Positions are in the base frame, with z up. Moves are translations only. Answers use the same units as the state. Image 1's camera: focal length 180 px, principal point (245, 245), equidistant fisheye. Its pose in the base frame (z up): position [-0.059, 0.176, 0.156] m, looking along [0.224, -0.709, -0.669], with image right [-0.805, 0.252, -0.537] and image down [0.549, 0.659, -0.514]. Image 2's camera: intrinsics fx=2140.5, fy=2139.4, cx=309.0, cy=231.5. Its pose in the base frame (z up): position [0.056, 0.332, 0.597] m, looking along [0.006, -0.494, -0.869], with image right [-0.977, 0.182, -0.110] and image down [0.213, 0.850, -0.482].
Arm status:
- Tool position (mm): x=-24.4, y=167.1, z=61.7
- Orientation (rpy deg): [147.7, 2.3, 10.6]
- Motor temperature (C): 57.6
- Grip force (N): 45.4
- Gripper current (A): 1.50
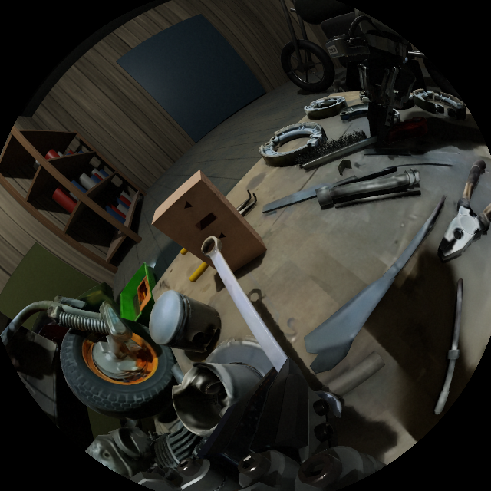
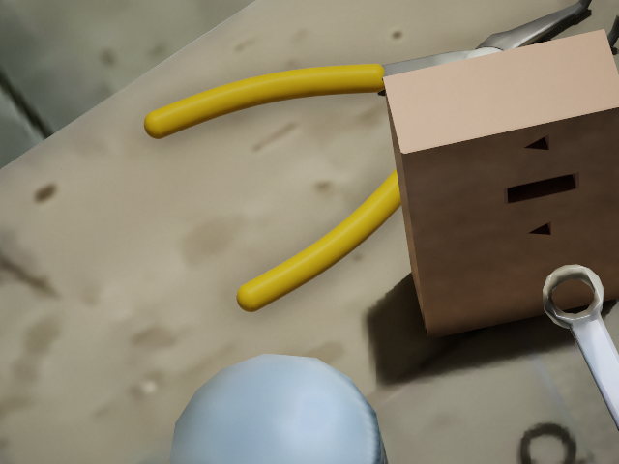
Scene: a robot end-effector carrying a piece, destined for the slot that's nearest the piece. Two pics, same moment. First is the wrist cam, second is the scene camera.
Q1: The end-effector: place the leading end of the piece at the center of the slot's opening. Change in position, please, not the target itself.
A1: x=-1.0, y=-26.1, z=0.1
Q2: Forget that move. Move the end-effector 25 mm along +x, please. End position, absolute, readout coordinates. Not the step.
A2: x=0.6, y=167.1, z=61.7
